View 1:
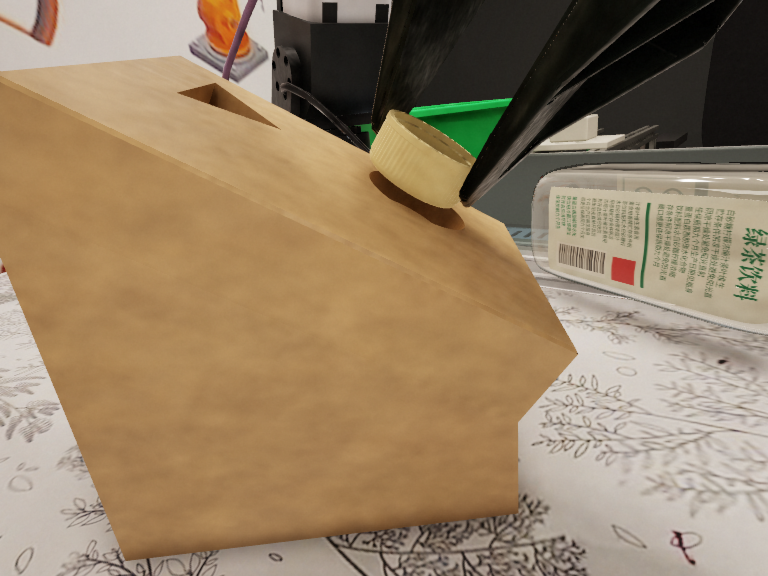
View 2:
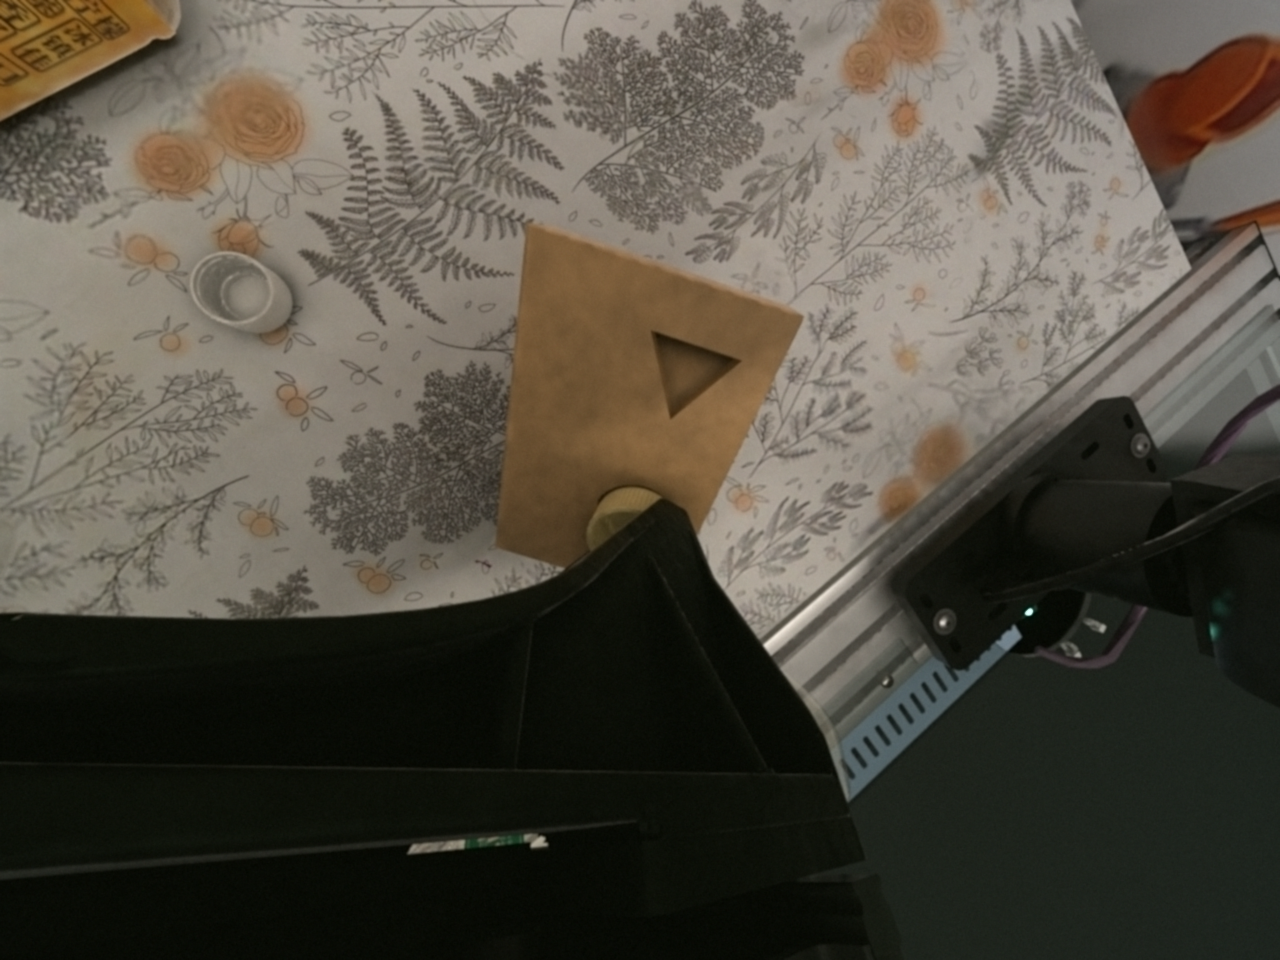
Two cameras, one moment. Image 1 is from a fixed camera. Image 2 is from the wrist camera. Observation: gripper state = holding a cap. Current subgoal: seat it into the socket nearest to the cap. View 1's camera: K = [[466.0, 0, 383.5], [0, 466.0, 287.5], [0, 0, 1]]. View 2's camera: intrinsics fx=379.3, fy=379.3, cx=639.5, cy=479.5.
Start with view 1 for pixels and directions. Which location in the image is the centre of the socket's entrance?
(417,199)

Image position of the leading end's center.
(411,180)

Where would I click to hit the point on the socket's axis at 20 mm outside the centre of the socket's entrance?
(452,137)

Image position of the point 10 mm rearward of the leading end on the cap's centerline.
(430,150)

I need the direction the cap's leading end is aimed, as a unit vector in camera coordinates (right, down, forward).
[-0.49, 0.74, 0.46]

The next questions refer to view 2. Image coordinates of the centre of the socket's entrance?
(634,520)

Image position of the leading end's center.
(637,519)

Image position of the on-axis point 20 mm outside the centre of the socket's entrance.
(625,556)

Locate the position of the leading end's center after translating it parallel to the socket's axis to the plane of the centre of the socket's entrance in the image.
(638,512)

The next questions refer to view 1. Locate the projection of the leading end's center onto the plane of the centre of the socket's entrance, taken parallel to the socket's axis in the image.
(405,192)

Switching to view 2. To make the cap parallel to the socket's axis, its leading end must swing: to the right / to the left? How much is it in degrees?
Left, 3°

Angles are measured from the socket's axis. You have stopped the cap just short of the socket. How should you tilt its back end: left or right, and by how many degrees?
Right, 3°

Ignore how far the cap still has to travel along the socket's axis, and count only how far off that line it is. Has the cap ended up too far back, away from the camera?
No

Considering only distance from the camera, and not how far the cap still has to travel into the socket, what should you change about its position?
Move it farther from the camera

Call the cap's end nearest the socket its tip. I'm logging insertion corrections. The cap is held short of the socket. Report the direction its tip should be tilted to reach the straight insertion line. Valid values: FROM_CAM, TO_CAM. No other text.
FROM_CAM

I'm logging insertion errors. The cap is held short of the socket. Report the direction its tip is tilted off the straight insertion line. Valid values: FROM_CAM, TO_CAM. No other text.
TO_CAM
